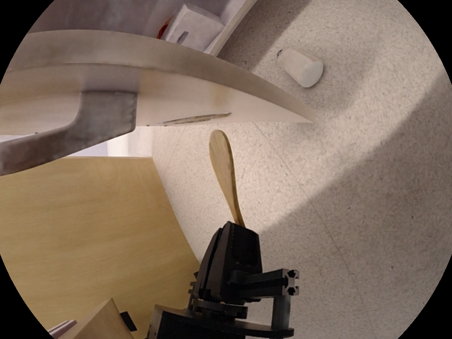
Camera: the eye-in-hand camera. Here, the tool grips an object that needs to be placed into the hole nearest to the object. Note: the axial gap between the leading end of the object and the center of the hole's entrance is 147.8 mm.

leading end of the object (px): [213, 133]
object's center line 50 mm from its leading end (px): [226, 174]
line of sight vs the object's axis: 46 deg
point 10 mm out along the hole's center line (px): [181, 43]
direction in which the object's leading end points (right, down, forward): [-0.25, -0.82, 0.51]
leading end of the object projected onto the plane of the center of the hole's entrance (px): [186, 47]
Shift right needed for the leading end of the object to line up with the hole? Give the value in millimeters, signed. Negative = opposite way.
-4.9
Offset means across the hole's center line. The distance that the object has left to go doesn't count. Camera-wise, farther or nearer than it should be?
Farther
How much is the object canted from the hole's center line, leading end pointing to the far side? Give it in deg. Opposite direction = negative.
21
